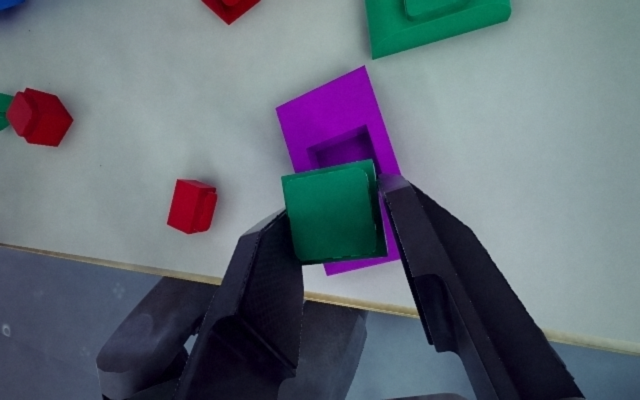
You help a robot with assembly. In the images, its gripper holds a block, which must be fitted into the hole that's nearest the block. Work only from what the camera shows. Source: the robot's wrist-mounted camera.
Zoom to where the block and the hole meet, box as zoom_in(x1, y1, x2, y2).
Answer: zoom_in(220, 20, 500, 300)
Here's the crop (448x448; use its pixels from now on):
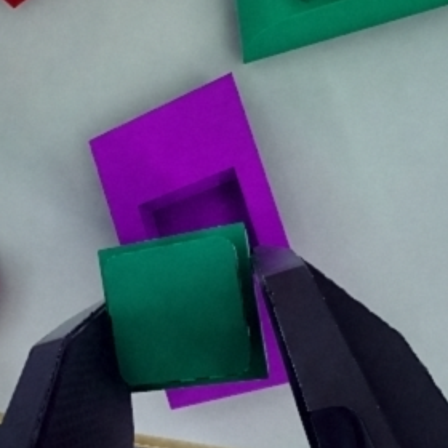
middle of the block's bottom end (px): [193, 306]
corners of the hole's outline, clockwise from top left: [137, 205], [233, 166], [267, 269], [167, 301]
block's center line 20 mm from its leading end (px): [177, 312]
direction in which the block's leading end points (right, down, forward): [0.24, -0.01, 0.97]
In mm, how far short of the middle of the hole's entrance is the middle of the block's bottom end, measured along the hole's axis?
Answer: Hard to tell from nearly end-on: about 20 to 34 mm. A look from the side would settle it.
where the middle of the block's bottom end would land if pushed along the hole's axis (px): [212, 300]
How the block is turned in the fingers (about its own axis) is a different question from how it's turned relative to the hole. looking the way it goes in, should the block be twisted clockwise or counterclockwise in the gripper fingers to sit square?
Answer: counterclockwise
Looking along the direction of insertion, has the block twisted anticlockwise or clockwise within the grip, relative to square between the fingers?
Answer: clockwise
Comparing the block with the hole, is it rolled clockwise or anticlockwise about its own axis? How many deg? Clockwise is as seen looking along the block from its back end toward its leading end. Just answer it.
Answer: clockwise, 8 degrees
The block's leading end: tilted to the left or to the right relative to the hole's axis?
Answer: left
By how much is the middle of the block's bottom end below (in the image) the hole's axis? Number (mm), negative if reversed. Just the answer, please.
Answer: 19
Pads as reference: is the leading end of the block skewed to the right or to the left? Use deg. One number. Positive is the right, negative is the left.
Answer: 0
